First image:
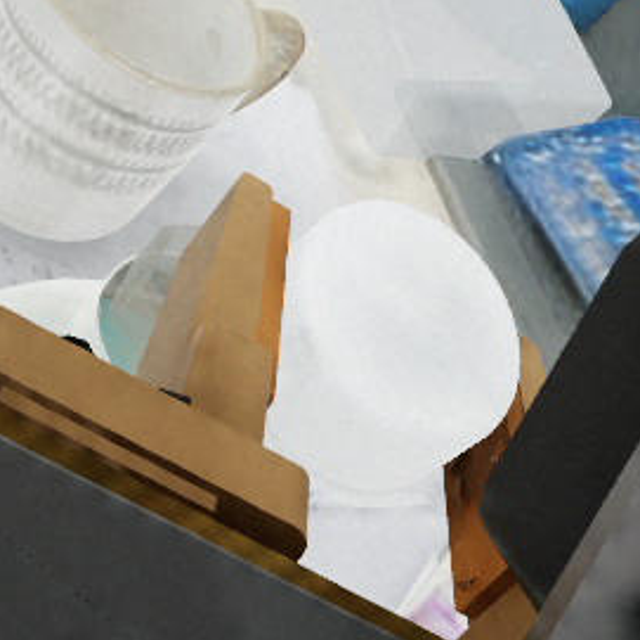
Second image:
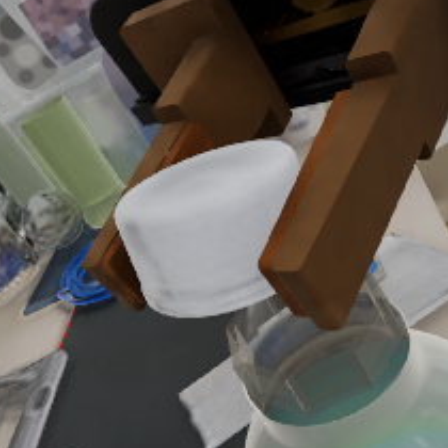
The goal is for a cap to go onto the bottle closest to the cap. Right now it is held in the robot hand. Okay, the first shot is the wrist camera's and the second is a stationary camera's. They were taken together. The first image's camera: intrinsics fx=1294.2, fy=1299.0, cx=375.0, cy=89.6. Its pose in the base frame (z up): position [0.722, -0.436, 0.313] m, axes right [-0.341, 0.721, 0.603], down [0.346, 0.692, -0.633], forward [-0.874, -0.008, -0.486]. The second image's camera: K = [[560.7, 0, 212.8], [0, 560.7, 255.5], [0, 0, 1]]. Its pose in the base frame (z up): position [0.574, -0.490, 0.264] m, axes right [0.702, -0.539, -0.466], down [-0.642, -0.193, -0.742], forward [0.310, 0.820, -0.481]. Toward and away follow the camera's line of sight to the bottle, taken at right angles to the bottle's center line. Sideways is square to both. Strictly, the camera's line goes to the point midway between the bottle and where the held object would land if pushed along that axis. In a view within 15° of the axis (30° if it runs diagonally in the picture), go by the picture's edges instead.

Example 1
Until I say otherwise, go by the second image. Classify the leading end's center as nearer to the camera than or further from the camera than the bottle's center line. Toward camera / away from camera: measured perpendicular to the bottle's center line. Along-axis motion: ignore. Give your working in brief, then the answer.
The second image: leading end at [233, 264], bottle at [300, 313]
The first image: leading end at [341, 372], bottle at [232, 304]
Let g be the gap along the axis, d the offset away from the second image's camera, and s the offset to the right in the second image
s ≈ -5.1 mm
In the second image it looks 12.0 mm out along the axis: 0.79 g + 0.62 d + 0.02 s = 12.0
In the first image it looks 14.5 mm across the axis (right is positive): 0.93 d - 0.38 s = 14.5
Solving: g = 4.7 mm, d = 13.5 mm
Final answer: Further
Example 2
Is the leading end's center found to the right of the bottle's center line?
No
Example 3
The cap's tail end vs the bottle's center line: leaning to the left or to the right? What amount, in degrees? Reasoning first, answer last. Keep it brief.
Leading end at [233, 264]
10 mm back along its center line: [213, 210]
If it were straight, that would be at [204, 217]
The difference has a component of 11.1 px to the right
At about 6.44 px/mm, that's 11.1 / 6.44 = 1.7 mm
Its tail end leans asin(1.7 / 10) = 10° that way, so its leading end points to the left
Final answer: Right, 10 degrees
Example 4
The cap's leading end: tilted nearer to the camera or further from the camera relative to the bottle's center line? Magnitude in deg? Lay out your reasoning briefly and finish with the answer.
If it were straight, the cap would be seen about 59° from end-on
It's seen about 66° from end-on
Its tail end leans 66 - 59 = 7° further from the camera, so its leading end points nearer to the camera
Final answer: Nearer, 7 degrees
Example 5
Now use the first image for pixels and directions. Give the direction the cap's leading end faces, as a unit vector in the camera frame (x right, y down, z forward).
[-0.54, 0.53, 0.65]
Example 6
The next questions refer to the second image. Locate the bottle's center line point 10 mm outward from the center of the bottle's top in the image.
[272, 262]
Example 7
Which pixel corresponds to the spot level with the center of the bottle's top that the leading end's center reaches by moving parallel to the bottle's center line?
[246, 285]
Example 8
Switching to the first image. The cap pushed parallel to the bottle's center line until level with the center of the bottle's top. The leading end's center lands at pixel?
[317, 393]
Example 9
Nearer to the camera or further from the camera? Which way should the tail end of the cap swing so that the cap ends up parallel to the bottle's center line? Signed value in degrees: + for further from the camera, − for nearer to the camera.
+11
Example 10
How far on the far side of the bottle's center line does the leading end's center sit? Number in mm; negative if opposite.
+0.5
